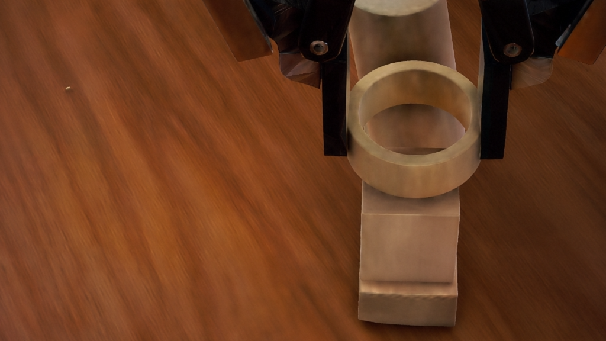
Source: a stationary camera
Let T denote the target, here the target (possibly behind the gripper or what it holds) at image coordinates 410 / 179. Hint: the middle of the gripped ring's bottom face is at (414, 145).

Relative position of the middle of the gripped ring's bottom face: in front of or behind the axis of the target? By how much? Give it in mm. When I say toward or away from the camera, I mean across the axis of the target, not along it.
9 mm behind
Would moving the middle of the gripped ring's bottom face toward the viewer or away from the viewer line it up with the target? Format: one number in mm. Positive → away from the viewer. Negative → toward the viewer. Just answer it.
-9
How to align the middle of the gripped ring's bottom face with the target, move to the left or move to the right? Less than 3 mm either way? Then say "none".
none
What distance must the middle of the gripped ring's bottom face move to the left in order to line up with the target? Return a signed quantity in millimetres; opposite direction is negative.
0
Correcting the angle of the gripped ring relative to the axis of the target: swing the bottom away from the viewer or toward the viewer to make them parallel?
Toward
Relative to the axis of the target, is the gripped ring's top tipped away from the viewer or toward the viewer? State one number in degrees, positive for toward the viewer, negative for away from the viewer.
7
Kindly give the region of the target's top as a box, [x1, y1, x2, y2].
[361, 145, 461, 215]
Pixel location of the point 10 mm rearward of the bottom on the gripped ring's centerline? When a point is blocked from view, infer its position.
(414, 123)
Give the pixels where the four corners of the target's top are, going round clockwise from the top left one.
(362, 145), (458, 147), (461, 215), (361, 213)
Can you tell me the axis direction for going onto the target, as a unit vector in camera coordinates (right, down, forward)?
[0.01, 0.72, 0.69]
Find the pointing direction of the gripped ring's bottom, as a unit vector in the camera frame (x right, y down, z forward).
[0.03, 0.64, 0.77]
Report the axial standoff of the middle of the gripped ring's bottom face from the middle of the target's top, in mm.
5
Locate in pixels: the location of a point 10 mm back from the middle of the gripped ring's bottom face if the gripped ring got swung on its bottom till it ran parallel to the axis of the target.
(415, 120)
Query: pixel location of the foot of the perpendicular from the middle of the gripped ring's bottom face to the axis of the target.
(411, 166)
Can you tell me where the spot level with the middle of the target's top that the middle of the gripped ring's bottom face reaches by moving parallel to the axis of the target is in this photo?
(413, 159)
